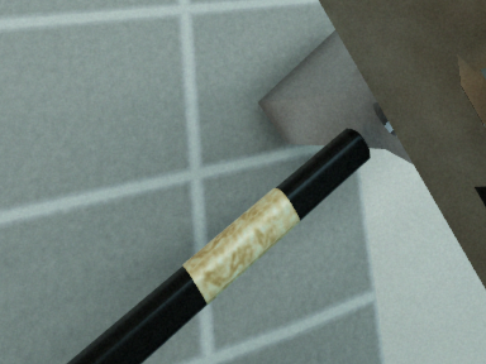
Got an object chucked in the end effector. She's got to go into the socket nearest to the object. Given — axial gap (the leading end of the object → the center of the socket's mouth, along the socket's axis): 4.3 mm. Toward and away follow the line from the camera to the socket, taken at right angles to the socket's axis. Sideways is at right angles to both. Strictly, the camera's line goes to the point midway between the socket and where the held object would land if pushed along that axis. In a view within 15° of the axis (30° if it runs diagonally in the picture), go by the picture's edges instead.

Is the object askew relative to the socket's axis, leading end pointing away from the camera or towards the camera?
Towards
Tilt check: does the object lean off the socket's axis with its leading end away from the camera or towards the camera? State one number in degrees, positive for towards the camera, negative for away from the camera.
5
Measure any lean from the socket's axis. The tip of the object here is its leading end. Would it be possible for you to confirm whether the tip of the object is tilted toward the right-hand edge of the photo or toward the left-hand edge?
It is tilted toward the right-hand edge.
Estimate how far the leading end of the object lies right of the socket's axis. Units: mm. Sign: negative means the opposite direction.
-2.4
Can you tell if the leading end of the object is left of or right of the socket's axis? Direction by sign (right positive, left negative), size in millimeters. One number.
-2.4
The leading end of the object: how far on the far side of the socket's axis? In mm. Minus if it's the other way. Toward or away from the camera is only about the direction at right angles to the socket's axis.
8.9
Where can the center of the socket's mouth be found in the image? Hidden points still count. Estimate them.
x=394, y=120
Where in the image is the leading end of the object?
x=360, y=141
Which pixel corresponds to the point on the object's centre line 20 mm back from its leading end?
x=282, y=208
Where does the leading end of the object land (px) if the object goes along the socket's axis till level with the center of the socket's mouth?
x=372, y=126
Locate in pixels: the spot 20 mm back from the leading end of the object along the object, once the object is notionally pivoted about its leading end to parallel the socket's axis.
x=292, y=217
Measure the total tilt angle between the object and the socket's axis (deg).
9
